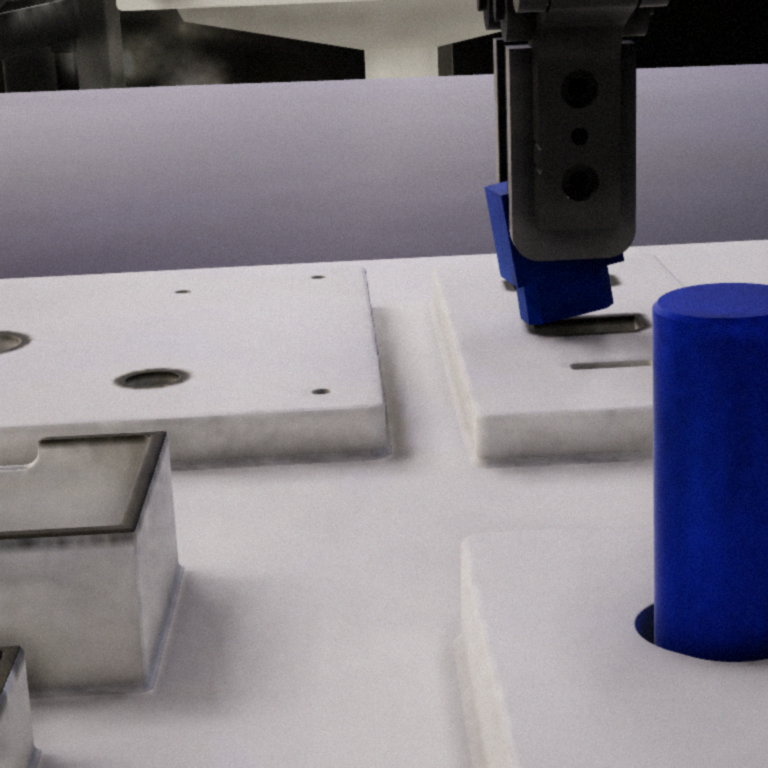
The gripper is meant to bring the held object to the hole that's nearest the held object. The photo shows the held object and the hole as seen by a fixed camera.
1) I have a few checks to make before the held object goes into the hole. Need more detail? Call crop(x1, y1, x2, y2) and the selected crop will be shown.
crop(450, 200, 680, 430)
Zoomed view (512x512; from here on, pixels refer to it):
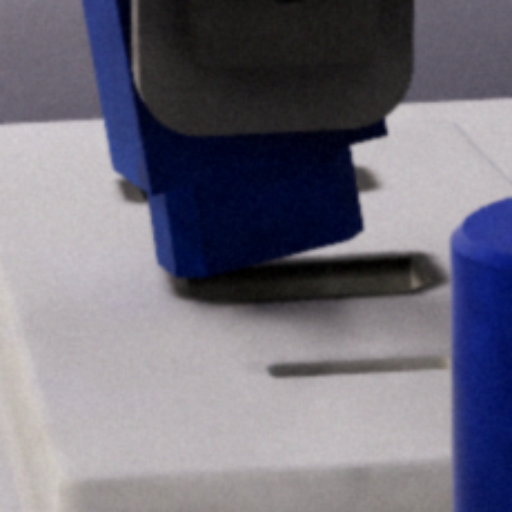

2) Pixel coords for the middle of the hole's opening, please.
(306, 278)

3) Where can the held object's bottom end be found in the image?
(264, 250)

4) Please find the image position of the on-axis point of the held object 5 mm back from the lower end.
(254, 193)

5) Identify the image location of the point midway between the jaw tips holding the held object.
(253, 9)

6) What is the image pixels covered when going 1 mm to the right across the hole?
11.9

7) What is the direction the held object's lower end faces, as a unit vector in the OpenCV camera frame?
[0.19, 0.94, 0.29]

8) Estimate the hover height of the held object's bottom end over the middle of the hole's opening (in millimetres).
3.3 mm

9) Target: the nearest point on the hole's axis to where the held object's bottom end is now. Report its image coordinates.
(306, 241)

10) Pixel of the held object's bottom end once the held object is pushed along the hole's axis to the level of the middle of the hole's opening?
(265, 287)

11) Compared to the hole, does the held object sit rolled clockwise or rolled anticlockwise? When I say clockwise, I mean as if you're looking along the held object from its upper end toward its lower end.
Anticlockwise

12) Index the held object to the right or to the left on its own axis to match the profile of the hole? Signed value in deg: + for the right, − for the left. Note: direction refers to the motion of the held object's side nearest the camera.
-10

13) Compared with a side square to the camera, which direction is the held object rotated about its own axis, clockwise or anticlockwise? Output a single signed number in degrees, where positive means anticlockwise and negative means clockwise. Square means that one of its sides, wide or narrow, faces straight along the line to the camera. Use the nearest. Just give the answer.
15

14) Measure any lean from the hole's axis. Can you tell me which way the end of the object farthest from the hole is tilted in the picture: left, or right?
Left

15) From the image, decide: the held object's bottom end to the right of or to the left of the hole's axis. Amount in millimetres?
Left, 3.5 mm

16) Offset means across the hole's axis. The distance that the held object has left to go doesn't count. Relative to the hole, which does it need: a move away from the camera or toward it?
away

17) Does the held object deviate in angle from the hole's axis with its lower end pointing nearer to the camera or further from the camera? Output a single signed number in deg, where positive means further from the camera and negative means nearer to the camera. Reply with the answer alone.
2

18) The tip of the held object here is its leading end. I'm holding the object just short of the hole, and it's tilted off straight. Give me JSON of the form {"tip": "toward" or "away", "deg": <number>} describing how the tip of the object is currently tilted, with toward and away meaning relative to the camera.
{"tip": "away", "deg": 2}

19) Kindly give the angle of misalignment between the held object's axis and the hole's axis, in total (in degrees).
9°
